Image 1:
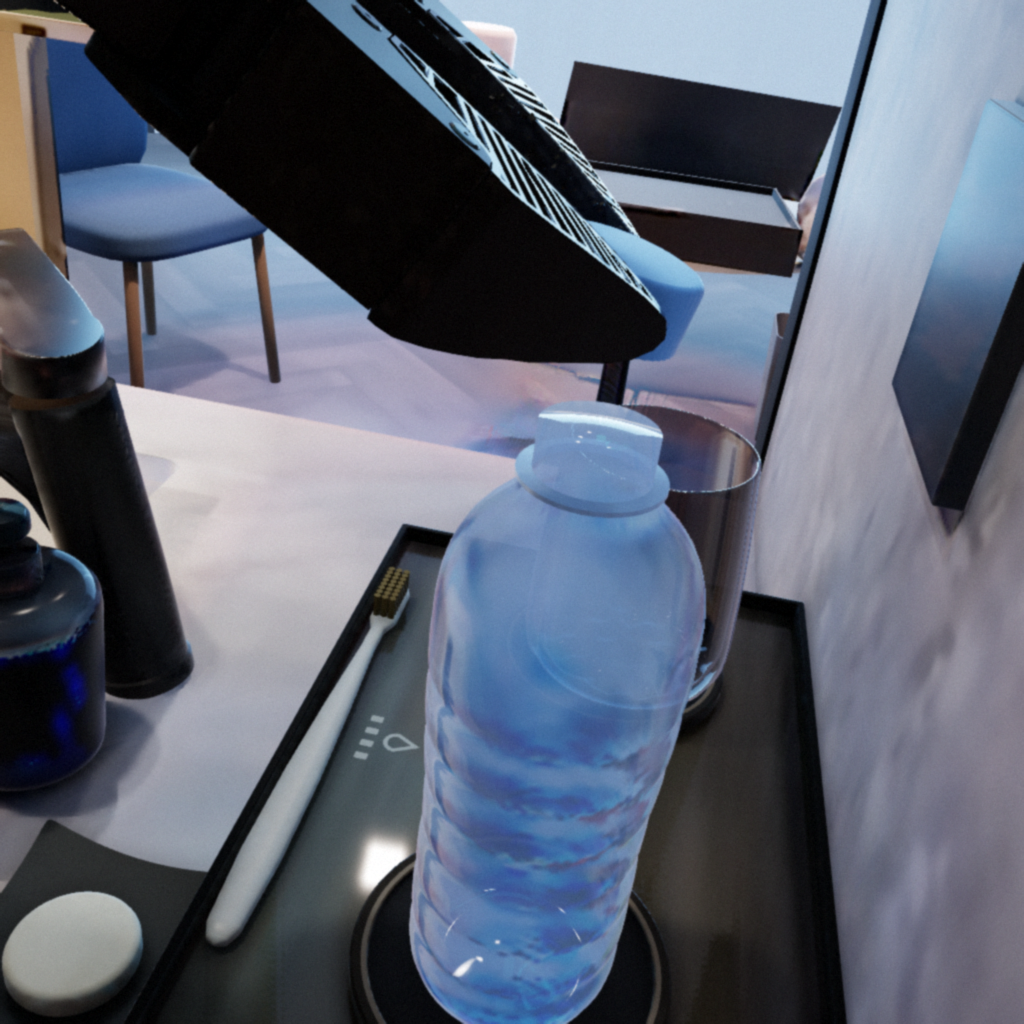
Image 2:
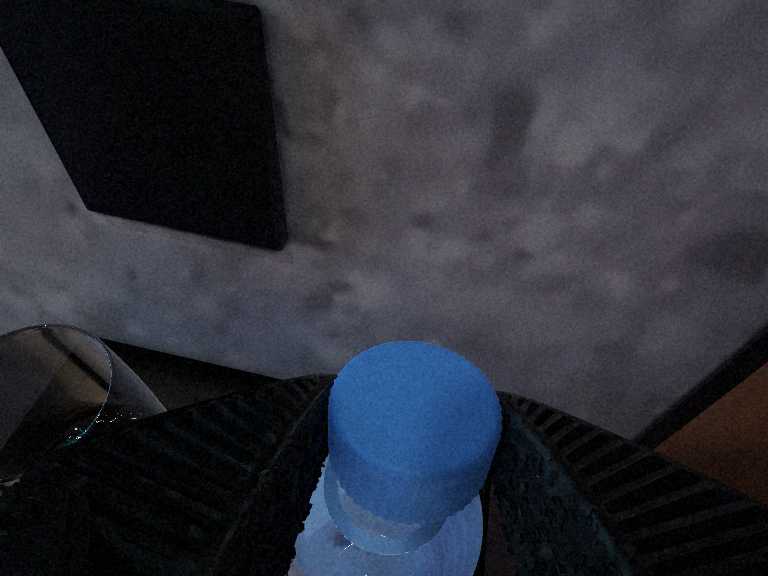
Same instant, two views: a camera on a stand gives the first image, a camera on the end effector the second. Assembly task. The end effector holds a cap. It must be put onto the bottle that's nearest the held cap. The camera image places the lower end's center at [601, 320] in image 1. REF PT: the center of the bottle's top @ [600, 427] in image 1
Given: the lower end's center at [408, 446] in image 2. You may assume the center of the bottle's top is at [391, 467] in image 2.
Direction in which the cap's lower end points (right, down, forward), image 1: [-0.35, 0.81, 0.48]
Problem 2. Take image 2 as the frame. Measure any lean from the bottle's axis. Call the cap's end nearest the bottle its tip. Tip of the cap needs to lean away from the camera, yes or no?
Yes
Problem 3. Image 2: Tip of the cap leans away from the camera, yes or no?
No
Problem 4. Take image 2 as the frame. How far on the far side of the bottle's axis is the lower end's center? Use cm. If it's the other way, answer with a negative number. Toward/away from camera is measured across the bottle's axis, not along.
-0.31
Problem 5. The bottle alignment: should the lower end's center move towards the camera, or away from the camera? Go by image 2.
Away
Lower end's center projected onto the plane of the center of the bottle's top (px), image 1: [583, 429]
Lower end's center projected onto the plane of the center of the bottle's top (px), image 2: [398, 483]
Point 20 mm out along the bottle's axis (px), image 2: [399, 433]
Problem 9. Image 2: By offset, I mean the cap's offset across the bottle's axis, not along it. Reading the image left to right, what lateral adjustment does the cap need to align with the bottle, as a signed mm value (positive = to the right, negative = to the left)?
-2.3 mm
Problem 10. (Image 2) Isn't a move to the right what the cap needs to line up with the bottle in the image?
No
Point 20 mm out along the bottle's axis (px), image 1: [616, 333]
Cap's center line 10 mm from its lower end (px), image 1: [622, 272]
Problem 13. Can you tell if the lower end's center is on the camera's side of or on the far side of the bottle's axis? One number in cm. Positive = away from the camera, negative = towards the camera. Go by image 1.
-0.20
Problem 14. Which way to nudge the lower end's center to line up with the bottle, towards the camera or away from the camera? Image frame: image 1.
Away
